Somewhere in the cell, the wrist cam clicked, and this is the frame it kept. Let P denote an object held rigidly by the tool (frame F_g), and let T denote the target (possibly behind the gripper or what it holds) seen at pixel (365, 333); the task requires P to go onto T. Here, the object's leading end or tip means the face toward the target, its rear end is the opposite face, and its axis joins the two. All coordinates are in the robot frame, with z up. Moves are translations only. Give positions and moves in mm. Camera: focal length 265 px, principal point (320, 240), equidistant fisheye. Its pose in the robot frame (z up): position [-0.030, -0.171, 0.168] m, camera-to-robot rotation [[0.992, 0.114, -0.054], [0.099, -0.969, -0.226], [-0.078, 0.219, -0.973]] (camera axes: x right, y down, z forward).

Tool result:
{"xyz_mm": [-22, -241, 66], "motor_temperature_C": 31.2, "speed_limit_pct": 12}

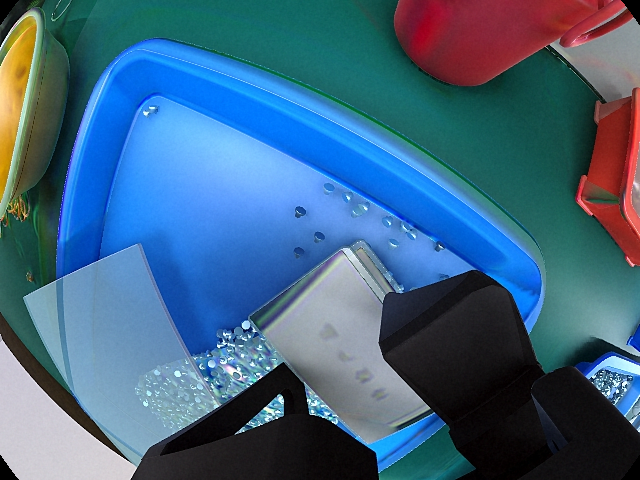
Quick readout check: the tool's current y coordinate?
-241 mm

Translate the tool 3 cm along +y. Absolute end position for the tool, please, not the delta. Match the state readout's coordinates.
[-22, -211, 66]
